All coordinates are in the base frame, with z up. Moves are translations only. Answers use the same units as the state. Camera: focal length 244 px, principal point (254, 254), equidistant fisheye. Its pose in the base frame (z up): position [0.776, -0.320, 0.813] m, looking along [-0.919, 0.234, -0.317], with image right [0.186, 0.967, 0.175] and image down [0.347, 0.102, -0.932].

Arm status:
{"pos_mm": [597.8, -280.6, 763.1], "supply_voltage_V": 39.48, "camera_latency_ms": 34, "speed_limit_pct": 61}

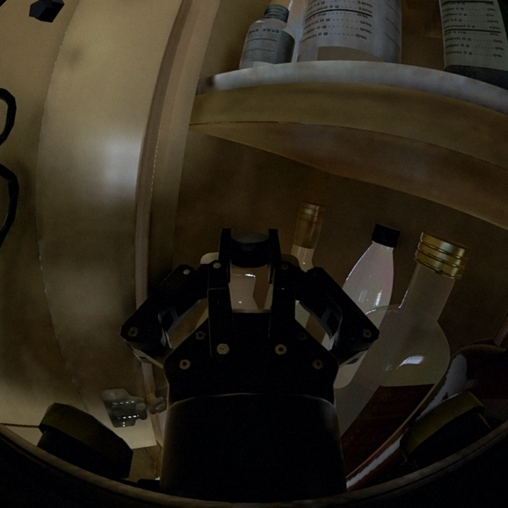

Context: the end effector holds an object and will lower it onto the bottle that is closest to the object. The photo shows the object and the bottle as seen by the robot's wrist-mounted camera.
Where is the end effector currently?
[597.8, -280.6, 763.1]
